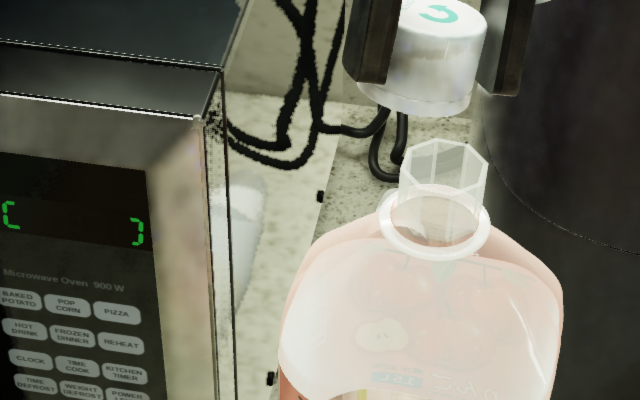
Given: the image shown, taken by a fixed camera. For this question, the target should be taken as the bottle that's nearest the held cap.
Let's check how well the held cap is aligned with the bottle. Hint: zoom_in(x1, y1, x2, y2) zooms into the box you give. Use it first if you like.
zoom_in(260, 0, 560, 300)
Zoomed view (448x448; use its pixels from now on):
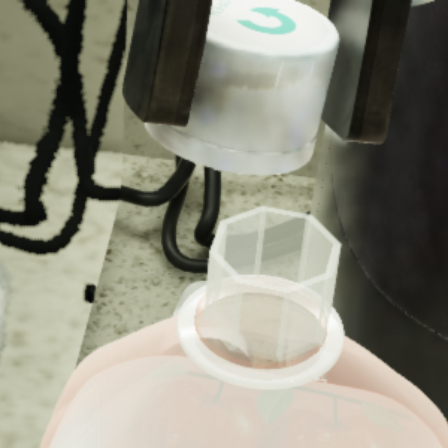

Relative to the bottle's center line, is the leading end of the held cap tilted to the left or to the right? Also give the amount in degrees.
7° left

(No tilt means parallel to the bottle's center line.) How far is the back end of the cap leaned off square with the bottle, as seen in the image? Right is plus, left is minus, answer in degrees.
7°

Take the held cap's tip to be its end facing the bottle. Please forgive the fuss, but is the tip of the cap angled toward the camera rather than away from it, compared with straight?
Yes

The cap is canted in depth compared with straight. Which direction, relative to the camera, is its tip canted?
Toward the camera

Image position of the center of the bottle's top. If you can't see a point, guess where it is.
[276, 248]

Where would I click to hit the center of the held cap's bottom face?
[228, 135]

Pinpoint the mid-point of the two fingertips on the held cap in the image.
[251, 122]

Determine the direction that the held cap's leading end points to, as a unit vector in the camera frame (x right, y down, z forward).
[-0.17, 0.84, 0.52]

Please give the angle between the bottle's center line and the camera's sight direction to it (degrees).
50

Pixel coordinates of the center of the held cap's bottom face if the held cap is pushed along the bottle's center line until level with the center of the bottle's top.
[217, 245]

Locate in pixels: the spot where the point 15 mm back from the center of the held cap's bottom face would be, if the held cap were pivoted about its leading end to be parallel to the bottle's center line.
[234, 66]
